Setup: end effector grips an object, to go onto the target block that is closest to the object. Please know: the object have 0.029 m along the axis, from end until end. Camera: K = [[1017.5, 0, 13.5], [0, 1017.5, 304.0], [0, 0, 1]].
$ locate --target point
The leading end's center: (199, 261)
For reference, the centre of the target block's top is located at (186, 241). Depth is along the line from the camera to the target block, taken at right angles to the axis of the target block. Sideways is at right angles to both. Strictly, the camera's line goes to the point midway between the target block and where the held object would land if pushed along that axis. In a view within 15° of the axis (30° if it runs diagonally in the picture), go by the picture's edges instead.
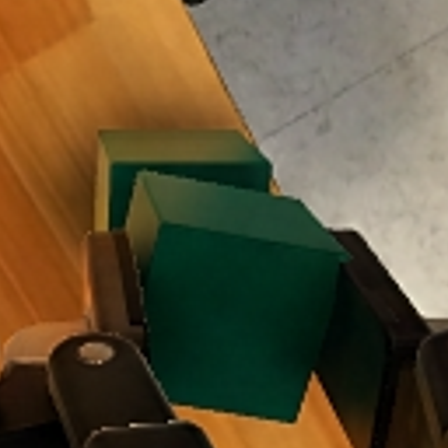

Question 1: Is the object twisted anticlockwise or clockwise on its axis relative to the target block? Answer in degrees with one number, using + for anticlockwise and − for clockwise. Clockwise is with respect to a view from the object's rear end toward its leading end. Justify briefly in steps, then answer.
Across its leading end, its midline runs from (119, 247) to (277, 275)
Matched to the target block, that would run from (117, 261) to (280, 261)
So it's rolled about 10° clockwise
Answer: -10
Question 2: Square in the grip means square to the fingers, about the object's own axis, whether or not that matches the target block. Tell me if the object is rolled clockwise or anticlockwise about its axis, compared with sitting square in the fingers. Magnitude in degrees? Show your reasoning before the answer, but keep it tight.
Across its leading end, its midline runs from (119, 247) to (277, 275)
Square in the fingers, that would run from (117, 263) to (280, 259)
So it's rolled about 12° clockwise
Answer: 12° clockwise
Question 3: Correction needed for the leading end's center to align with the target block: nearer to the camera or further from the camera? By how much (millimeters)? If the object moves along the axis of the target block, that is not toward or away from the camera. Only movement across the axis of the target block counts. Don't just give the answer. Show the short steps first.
Leading end at (199, 261), target block at (186, 241)
Gap along the axis ≈ 7.1 mm
Pushed straight on, it lands at (192, 248)
Its miss has a component of 8.9 px further from the camera
Scale that way ≈ 5.09 px/mm
Offset = 8.9 / 5.09 = 1.7 mm
Answer: 1.7 mm nearer
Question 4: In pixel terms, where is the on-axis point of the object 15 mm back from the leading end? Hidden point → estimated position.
(214, 293)
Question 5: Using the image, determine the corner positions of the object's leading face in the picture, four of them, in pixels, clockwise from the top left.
(138, 168), (301, 198), (255, 347), (101, 321)
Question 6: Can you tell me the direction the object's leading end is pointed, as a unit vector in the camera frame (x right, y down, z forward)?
[0.00, -0.39, 0.92]
